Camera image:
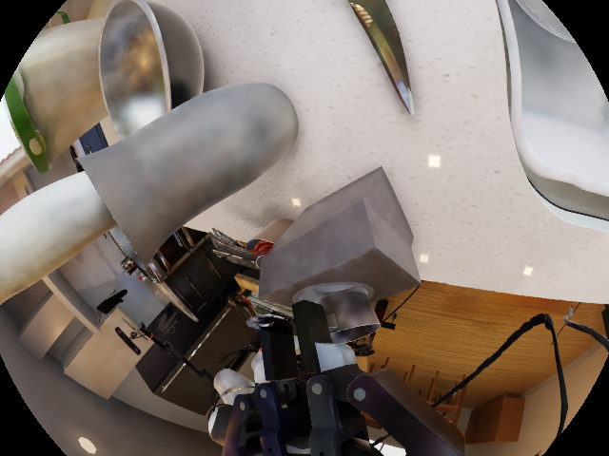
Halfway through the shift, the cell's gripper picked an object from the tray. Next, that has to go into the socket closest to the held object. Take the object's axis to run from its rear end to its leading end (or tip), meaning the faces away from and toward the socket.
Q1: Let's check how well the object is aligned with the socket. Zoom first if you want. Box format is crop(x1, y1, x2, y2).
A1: crop(240, 210, 400, 370)
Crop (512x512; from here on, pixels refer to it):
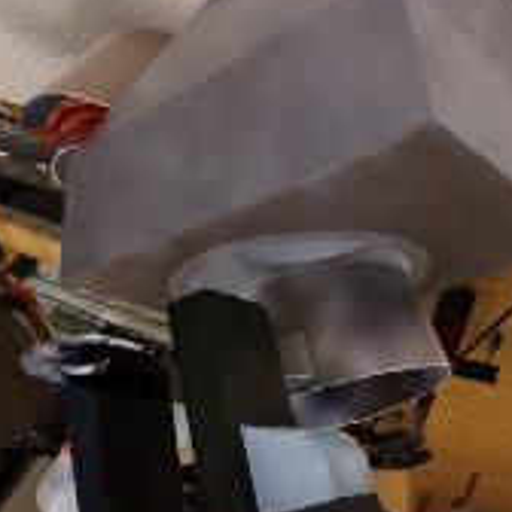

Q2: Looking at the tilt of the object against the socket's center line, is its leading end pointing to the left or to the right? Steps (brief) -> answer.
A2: Leading end at [310, 304]
20 mm back along its center line: [329, 379]
If it were straight, that would be at [317, 382]
The difference has a component of 12.8 px to the right
At about 4.2 px/mm, that's 12.8 / 4.2 = 3.0 mm
Its rear end leans asin(3.0 / 20) = 9° that way, so its leading end points to the left
Answer: left

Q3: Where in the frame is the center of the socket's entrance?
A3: [299, 283]

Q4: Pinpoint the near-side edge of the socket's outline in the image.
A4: [294, 241]

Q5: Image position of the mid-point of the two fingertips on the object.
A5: [163, 328]

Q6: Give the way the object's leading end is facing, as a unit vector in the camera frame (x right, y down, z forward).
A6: [-0.17, -0.75, 0.64]

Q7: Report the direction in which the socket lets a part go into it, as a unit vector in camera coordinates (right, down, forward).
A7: [-0.02, -0.79, 0.61]

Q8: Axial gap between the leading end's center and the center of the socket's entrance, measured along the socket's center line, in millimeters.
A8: 5.0 mm

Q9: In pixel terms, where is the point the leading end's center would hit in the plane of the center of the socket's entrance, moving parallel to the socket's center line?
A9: [309, 286]

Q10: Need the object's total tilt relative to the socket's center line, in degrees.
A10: 9
